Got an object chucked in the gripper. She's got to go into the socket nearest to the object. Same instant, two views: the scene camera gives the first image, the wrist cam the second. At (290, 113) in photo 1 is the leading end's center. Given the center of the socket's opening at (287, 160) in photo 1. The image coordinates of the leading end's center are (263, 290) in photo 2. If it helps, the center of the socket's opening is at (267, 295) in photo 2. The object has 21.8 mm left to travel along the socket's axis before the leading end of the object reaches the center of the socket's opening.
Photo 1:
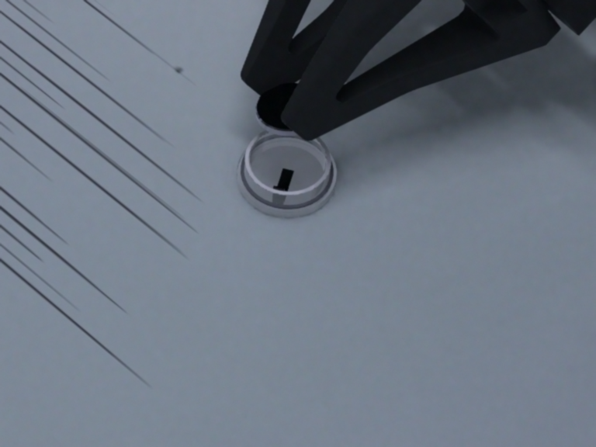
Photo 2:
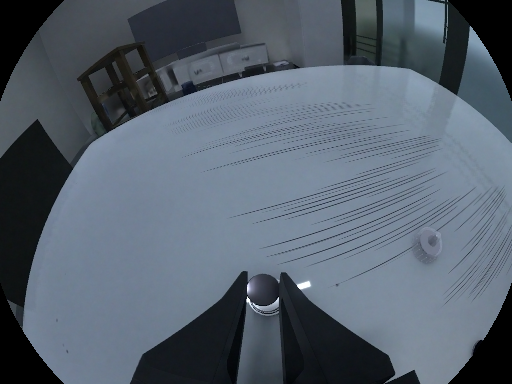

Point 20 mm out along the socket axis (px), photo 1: (291, 118)
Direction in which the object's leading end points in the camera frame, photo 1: [0.06, 0.69, 0.72]
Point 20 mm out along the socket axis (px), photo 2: (263, 290)
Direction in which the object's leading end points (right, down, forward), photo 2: [0.00, 0.64, 0.77]
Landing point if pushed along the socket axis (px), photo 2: (267, 295)
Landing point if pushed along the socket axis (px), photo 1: (287, 159)
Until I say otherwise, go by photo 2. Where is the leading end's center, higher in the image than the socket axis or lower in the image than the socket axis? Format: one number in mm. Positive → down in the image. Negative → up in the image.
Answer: -0.1
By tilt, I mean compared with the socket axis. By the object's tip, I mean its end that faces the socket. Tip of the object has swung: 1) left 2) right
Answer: 1
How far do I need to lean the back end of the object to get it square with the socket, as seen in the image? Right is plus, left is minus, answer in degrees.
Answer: -10°
